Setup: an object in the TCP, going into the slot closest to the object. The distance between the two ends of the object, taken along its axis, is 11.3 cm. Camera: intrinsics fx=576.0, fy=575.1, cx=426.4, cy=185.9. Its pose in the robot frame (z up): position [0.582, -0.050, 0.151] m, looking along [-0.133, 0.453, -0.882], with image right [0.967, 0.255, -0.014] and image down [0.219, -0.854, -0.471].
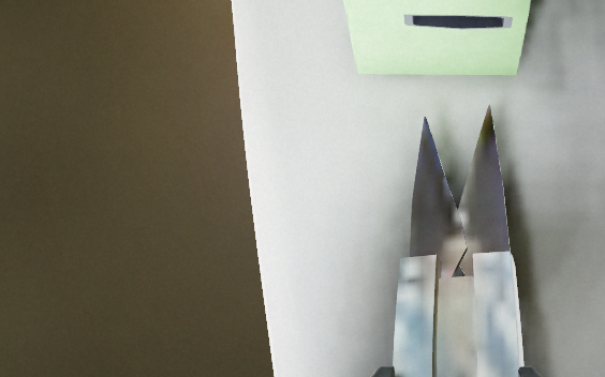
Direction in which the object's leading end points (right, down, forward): [0.01, -0.86, 0.51]

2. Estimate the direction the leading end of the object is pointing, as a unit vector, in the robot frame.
[-0.24, 0.97, -0.05]
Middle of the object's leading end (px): [457, 110]

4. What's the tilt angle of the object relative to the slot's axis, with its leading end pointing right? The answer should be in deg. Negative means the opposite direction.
-1

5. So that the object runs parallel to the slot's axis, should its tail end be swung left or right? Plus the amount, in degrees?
Left, 1°

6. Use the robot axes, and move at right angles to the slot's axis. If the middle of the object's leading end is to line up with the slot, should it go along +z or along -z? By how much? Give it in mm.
+z, 5.3 mm
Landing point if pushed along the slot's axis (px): [457, 36]

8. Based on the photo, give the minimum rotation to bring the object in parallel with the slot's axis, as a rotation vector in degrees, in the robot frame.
[3, 1, -1]
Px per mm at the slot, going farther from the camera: 2.8
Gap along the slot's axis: 24.5 mm
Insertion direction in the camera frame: [0.02, -0.88, 0.47]

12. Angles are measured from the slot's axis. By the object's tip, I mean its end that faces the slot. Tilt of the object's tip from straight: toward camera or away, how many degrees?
Away, 3°

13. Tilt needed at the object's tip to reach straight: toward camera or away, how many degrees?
Toward, 3°
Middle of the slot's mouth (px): [458, 22]

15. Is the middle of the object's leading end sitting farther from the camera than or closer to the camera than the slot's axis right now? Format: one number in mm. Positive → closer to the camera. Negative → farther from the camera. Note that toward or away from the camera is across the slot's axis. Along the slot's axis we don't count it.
-5.3

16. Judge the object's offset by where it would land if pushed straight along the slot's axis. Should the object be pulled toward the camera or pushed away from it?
pulled
